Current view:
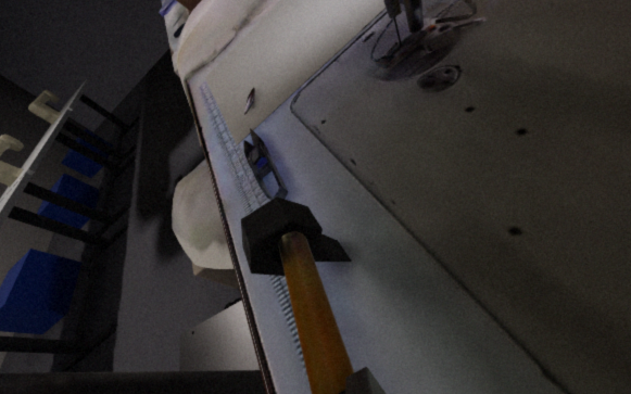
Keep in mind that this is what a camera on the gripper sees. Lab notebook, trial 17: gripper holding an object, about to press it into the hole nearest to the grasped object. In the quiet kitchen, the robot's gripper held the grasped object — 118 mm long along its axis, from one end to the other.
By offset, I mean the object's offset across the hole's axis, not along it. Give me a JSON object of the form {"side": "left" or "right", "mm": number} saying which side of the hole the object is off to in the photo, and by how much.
{"side": "right", "mm": 4.1}
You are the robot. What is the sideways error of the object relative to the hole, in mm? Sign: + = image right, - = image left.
+4.1 mm
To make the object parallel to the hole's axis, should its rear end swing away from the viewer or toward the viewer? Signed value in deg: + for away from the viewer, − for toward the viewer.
15
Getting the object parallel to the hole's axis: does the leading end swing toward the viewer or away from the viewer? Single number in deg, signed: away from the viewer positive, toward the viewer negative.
-15
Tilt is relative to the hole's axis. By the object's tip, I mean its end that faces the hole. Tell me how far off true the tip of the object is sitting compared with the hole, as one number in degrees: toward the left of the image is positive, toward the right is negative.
-7°
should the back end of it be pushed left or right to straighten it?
right
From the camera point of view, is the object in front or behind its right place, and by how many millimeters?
In front, 11.2 mm
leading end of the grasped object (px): x=292, y=241
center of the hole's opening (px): x=286, y=252
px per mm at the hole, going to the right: 2.2
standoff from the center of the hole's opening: 4.1 mm
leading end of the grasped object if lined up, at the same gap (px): x=290, y=259
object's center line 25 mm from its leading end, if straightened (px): x=319, y=295
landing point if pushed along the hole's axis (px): x=288, y=234
